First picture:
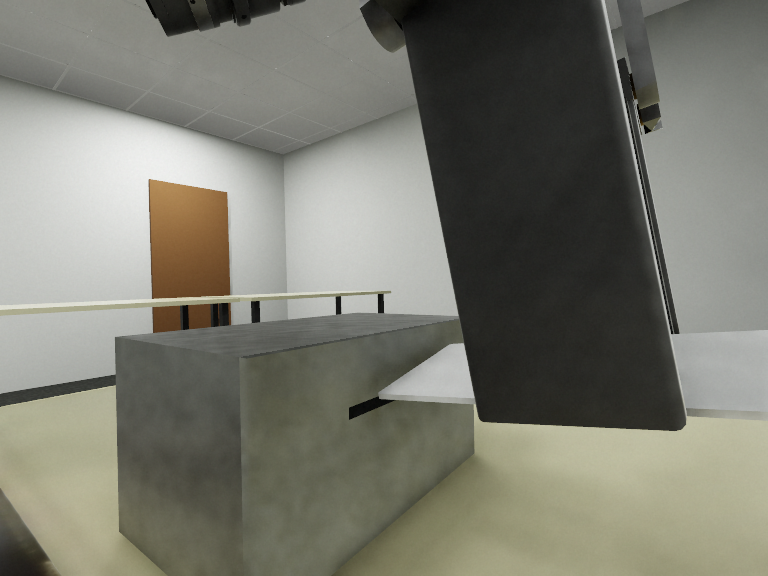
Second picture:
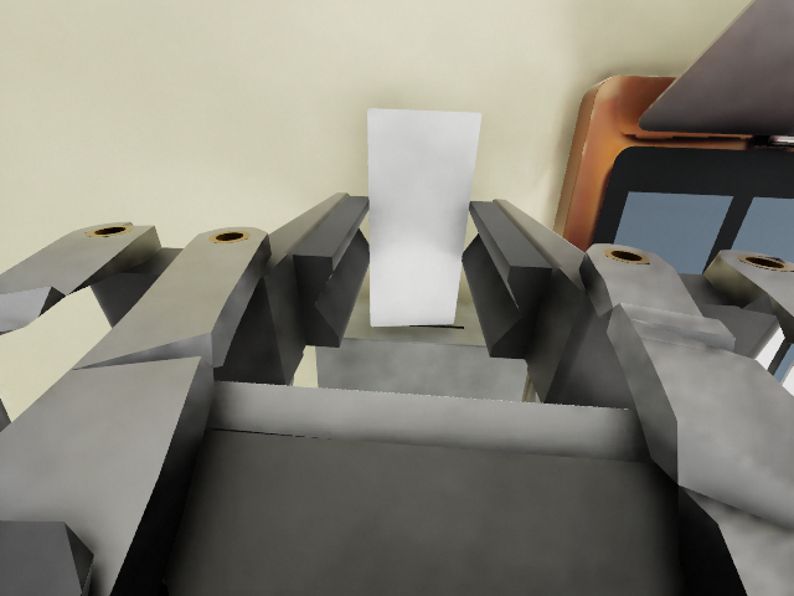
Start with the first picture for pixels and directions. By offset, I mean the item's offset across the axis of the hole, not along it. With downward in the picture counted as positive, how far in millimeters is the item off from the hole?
-7 mm

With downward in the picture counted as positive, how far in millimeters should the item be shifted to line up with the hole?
+7 mm

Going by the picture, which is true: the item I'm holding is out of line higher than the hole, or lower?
higher

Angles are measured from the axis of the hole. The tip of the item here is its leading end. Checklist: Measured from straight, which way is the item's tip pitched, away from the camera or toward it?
The tip is pitched 2° away from the camera.

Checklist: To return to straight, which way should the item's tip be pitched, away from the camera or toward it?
The tip should be pitched 2° toward the camera.

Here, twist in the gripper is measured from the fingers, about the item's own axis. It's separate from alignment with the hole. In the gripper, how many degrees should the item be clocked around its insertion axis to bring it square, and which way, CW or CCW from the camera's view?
10° CW

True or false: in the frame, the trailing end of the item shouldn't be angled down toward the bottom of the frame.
False

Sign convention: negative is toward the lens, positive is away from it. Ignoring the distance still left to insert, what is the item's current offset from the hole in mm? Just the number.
2

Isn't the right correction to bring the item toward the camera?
Yes

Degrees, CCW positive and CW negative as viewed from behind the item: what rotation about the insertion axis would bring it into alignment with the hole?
-10°
